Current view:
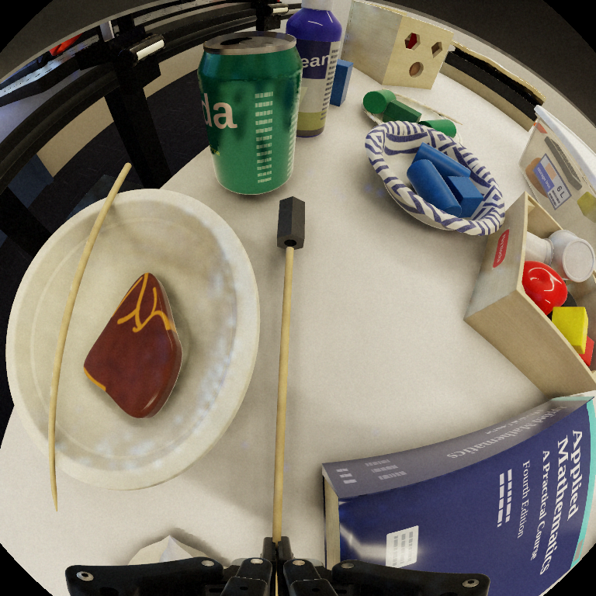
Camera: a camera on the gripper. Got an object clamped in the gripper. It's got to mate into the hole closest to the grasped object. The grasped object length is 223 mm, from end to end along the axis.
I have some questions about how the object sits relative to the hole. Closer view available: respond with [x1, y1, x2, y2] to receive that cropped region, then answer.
[230, 200, 330, 300]
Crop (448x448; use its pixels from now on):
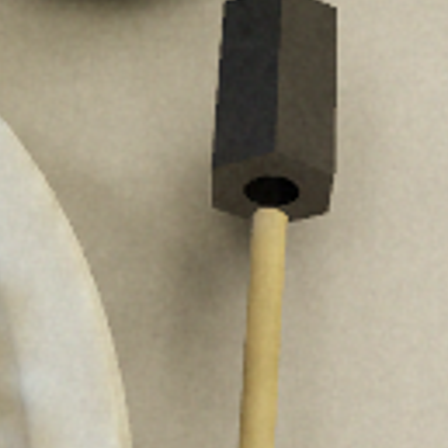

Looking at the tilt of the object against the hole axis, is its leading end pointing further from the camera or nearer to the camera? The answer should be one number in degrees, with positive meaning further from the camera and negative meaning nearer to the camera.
0

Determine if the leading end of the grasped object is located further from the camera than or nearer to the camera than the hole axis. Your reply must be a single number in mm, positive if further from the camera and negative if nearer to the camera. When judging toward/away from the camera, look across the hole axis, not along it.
-3.5

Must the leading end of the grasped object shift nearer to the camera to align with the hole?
no
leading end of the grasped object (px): (269, 215)
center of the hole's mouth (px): (271, 191)
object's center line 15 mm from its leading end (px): (263, 314)
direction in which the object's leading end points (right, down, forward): [0.04, -0.93, 0.37]
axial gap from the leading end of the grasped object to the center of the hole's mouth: 6.2 mm
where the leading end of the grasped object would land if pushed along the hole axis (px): (271, 177)
